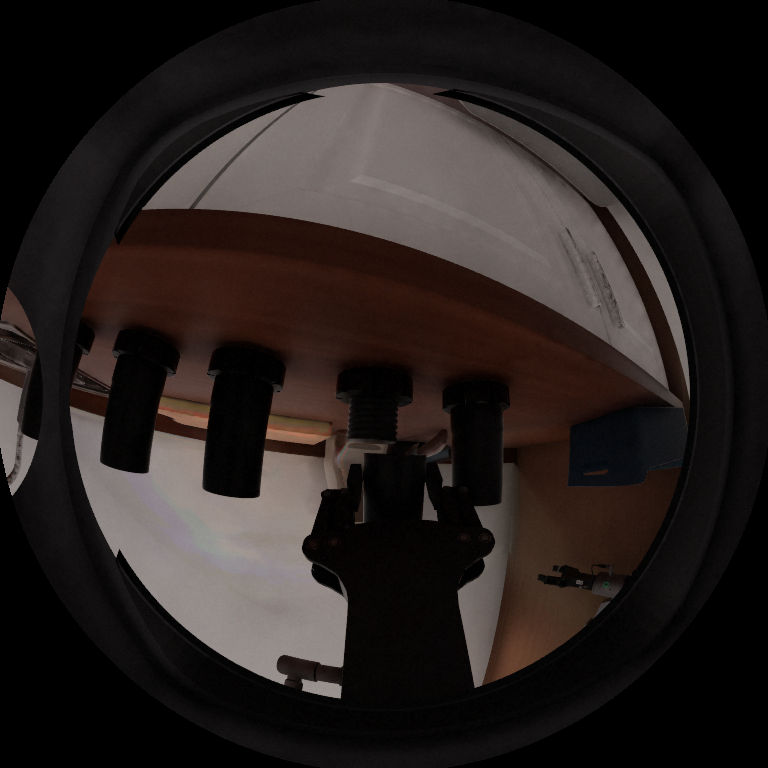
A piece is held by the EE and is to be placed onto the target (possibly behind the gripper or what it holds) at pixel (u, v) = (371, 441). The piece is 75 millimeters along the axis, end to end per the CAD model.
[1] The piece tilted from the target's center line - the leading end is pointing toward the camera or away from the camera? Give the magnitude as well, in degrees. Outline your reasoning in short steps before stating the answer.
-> If it were straight, the piece would be seen about 87° from end-on
It's seen about 90° from end-on
Its tail end leans 90 - 87 = 3° away from the camera, so its leading end points toward the camera
Answer: 3° toward
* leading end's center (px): (395, 454)
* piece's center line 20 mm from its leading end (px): (394, 482)
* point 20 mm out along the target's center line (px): (369, 470)
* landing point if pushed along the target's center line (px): (395, 442)
